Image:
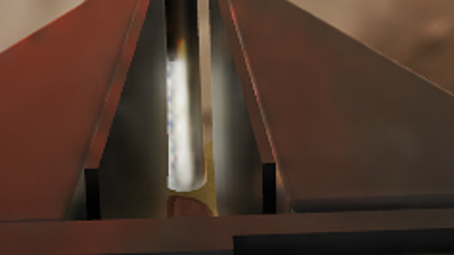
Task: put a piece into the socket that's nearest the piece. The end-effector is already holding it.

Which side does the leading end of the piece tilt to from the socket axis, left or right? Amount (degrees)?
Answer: 8.2° right
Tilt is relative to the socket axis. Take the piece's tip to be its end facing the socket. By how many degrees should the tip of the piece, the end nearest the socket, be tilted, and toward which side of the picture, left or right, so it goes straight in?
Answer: 8.2° to the left
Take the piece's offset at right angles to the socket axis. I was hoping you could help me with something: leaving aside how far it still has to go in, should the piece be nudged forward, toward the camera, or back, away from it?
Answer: forward
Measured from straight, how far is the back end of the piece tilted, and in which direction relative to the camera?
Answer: 2.1°, away from the camera
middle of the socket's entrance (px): (183, 213)
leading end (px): (184, 179)
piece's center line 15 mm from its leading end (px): (180, 77)
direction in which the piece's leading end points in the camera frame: [0.00, 0.87, 0.49]
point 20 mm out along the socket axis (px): (201, 78)
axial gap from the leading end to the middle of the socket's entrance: 1.4 mm
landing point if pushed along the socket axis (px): (183, 188)
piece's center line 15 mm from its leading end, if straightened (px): (197, 80)
